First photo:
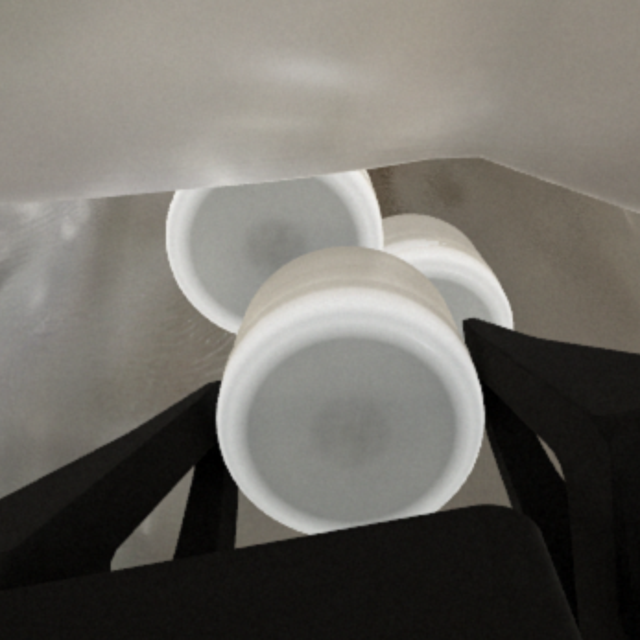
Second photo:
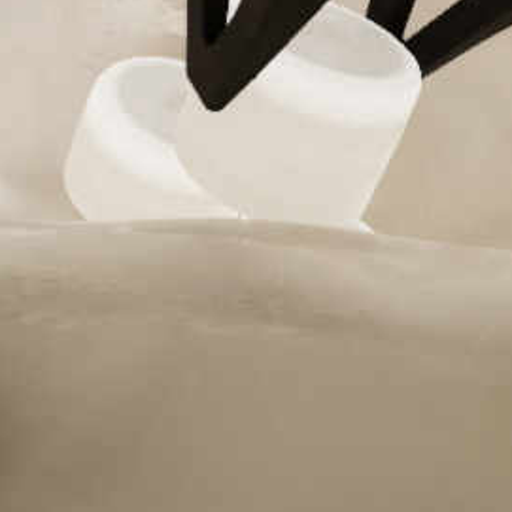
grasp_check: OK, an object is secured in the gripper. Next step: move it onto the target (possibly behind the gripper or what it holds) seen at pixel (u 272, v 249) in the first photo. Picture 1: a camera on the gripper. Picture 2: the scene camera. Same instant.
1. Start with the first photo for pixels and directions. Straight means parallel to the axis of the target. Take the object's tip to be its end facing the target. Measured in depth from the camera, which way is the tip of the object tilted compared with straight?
Away from the camera
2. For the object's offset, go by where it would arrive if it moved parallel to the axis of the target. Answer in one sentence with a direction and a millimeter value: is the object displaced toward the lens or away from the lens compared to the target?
It is displaced 24.7 mm away from the lens.
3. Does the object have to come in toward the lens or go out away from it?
in
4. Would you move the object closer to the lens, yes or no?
Yes
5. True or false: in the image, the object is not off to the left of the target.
True
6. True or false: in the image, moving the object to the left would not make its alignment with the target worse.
True
